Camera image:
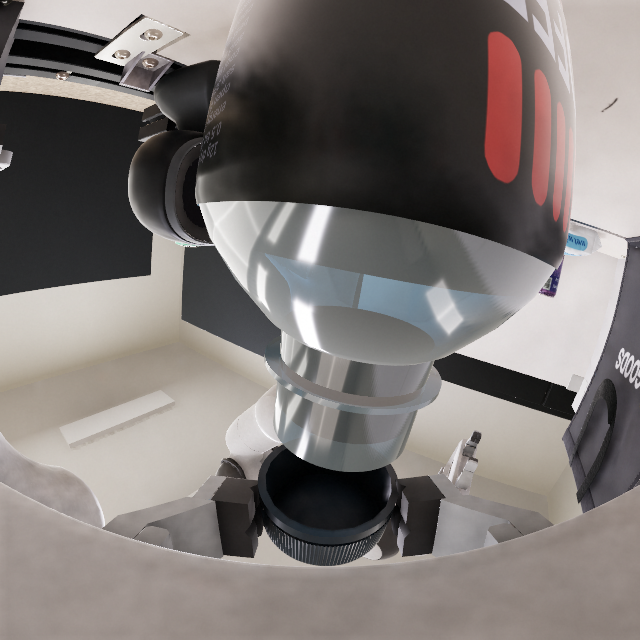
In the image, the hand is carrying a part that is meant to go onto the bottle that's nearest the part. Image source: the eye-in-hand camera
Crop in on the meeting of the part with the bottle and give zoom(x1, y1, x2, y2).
zoom(220, 360, 480, 620)
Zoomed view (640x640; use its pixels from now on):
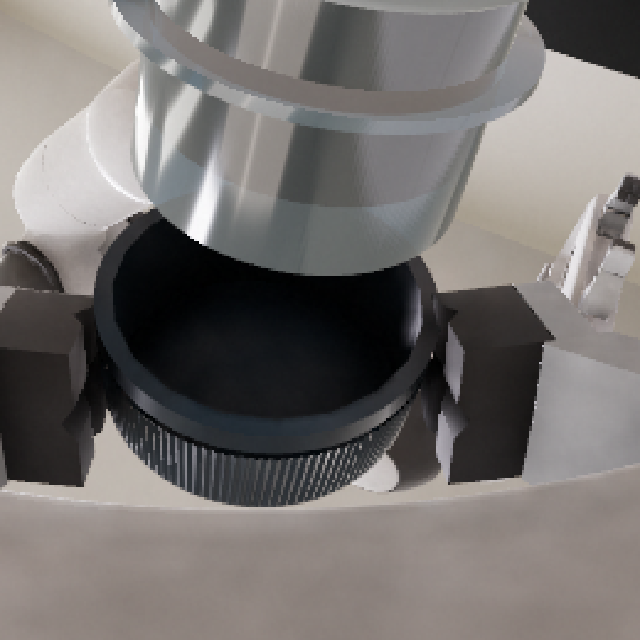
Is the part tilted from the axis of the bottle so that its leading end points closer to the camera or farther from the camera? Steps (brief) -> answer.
Leading end at (269, 291)
10 mm back along its center line: (262, 344)
If it were straight, that would be at (255, 347)
The difference has a component of 4.0 px farther from the camera
At about 5.97 px/mm, that's 4.0 / 5.97 = 0.7 mm
Its tail end leans asin(0.7 / 10) = 4° that way, so its leading end points closer to the camera
Answer: Closer
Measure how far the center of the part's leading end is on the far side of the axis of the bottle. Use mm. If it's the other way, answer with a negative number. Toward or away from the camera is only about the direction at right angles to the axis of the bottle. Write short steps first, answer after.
Leading end at (269, 291), bottle at (297, 161)
Gap along the axis ≈ 19.2 mm
Pushed straight on, it lands at (300, 158)
Its miss has a component of 3.4 px farther from the camera
Scale that way ≈ 5.67 px/mm
Offset = 3.4 / 5.67 = 0.6 mm
Answer: 0.6
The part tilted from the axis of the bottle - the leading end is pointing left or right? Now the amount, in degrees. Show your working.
Leading end at (269, 291)
10 mm back along its center line: (262, 344)
If it were straight, that would be at (255, 347)
The difference has a component of 6.0 px right
At about 8.36 px/mm, that's 6.0 / 8.36 = 0.7 mm
Its tail end leans asin(0.7 / 10) = 4° that way, so its leading end points left
Answer: 4 degrees left
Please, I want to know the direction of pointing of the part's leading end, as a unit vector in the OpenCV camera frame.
[0.06, -0.94, -0.33]
